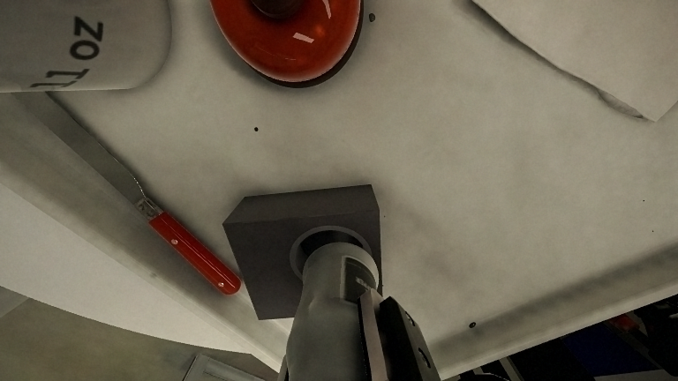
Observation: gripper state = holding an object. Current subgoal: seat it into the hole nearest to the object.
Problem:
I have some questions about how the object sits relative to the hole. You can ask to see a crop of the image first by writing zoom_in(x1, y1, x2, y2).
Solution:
zoom_in(260, 161, 480, 381)
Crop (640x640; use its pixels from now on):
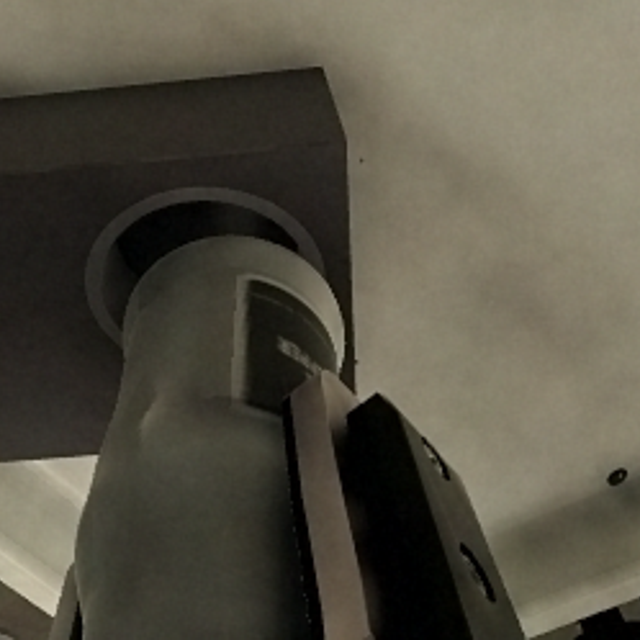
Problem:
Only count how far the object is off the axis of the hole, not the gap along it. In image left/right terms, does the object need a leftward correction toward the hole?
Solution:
Yes
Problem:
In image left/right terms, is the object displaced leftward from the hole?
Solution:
No
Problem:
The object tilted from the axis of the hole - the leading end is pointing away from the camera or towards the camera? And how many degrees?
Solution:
Away, 12 degrees
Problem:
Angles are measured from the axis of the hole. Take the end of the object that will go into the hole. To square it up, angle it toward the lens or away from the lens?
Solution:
Toward the lens
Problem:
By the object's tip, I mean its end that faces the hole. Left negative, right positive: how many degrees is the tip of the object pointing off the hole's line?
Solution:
3°
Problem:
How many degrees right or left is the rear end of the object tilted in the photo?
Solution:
3° left.
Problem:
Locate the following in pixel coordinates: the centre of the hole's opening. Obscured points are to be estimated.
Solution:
[205, 288]
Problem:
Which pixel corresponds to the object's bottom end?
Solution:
[233, 333]
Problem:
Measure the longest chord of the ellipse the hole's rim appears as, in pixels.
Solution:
210 px
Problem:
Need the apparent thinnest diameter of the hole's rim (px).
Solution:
163 px
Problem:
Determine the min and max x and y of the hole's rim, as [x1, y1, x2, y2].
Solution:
[100, 201, 310, 364]
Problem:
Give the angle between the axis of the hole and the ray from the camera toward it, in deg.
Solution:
42 degrees
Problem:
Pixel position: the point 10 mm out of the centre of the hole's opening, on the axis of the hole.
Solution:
[204, 322]
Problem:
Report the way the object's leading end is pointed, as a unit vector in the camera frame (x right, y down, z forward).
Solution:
[0.04, -0.22, 0.97]
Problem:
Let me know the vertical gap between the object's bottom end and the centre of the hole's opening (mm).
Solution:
11.4 mm
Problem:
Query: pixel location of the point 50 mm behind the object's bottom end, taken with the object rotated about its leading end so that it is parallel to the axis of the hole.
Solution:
[236, 616]
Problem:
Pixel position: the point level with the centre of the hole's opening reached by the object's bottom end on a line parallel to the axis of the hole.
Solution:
[232, 293]
